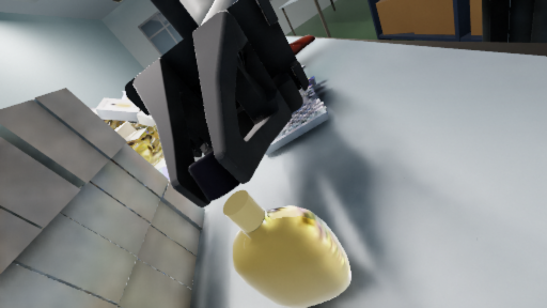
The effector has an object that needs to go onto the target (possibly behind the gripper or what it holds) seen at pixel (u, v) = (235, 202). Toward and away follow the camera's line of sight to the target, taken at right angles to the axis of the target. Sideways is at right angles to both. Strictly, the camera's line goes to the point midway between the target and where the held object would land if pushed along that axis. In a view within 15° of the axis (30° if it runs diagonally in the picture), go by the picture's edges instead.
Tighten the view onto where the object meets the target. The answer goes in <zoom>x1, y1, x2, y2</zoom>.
<zoom>190, 150, 300, 260</zoom>
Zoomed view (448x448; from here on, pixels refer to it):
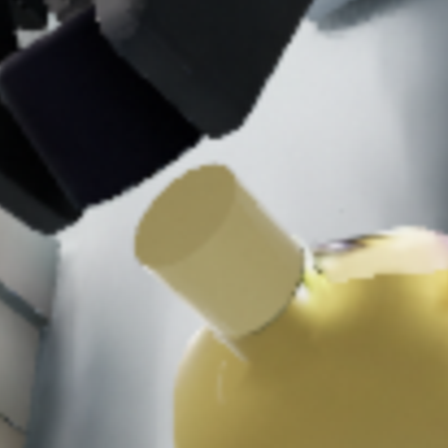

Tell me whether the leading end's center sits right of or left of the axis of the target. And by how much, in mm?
Right, 1.2 mm

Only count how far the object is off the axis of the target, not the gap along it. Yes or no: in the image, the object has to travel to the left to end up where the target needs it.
Yes

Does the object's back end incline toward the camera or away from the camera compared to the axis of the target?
Away

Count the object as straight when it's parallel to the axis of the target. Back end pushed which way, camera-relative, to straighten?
Toward the camera.

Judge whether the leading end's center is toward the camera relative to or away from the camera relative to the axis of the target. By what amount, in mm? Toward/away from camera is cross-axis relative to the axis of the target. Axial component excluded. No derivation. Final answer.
Toward, 1.2 mm

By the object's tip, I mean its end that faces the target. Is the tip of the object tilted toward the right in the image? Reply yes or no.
no

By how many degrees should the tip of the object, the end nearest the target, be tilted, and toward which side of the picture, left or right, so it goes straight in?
11° to the right
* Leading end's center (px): (154, 162)
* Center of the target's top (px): (184, 213)
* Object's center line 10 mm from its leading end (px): (91, 65)
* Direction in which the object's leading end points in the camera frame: [0.52, 0.85, 0.11]
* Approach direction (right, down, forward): [0.50, 0.71, 0.50]
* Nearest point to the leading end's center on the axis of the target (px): (139, 167)
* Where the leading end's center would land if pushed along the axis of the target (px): (199, 208)
